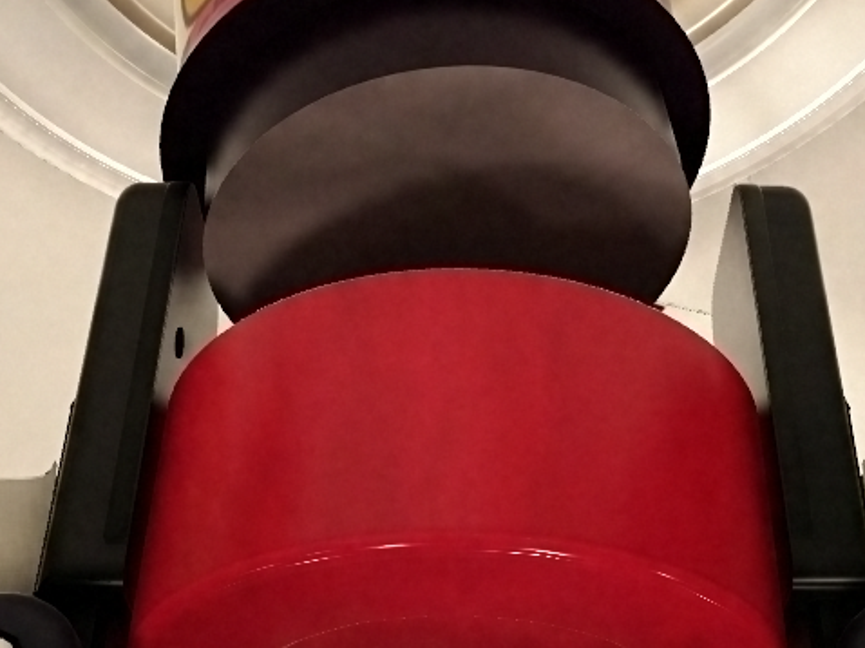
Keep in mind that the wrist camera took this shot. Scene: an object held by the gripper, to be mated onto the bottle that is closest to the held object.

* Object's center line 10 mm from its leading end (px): (461, 554)
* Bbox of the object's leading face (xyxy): [169, 265, 758, 576]
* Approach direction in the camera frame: [-0.11, -0.69, 0.71]

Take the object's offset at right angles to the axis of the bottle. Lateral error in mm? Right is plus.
-0.8 mm
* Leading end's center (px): (463, 444)

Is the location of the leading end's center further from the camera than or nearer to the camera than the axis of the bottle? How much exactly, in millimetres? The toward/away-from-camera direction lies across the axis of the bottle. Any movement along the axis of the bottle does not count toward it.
10.3 mm further

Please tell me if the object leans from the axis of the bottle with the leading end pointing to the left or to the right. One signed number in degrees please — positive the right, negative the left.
7

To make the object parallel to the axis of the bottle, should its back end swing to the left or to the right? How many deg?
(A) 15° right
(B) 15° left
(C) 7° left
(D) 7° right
D
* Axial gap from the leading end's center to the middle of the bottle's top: 12.9 mm
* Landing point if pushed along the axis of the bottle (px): (450, 324)
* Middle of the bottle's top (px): (451, 249)
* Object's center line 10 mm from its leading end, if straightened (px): (475, 550)

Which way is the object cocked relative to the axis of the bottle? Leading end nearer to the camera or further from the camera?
Nearer

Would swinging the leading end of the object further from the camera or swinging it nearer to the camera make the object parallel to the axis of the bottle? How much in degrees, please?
3° further
